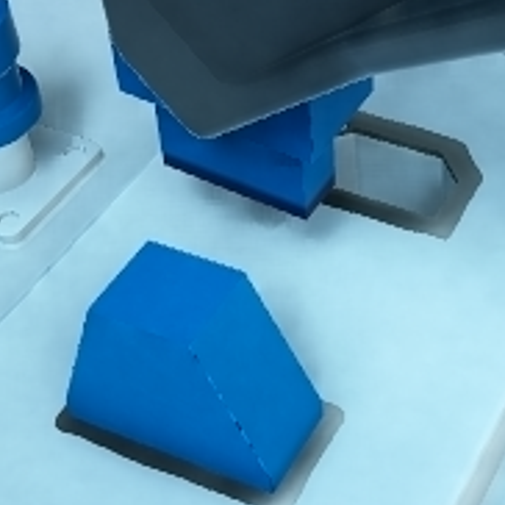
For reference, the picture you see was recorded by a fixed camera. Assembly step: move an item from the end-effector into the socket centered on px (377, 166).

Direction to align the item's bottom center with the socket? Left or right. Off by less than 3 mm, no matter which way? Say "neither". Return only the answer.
right
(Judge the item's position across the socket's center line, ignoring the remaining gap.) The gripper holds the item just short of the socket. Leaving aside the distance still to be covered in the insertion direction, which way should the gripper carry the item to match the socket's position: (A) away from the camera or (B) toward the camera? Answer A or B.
A
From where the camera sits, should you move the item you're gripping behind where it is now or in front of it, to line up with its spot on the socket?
Behind
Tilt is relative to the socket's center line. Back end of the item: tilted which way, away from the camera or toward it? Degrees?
Toward the camera, 2.7°
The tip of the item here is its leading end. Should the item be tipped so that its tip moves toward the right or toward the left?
Its tip should move toward the right.
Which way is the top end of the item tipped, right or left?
It's tipped right.
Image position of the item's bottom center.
(254,167)
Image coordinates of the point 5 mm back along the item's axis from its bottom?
(251,131)
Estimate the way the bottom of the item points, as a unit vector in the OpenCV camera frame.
[-0.08, 0.71, 0.70]
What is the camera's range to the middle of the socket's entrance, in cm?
14.3 cm
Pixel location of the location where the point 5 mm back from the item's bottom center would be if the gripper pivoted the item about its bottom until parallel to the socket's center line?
(248,130)
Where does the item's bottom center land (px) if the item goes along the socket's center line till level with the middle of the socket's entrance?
(263,227)
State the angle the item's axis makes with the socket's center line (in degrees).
4.0 degrees
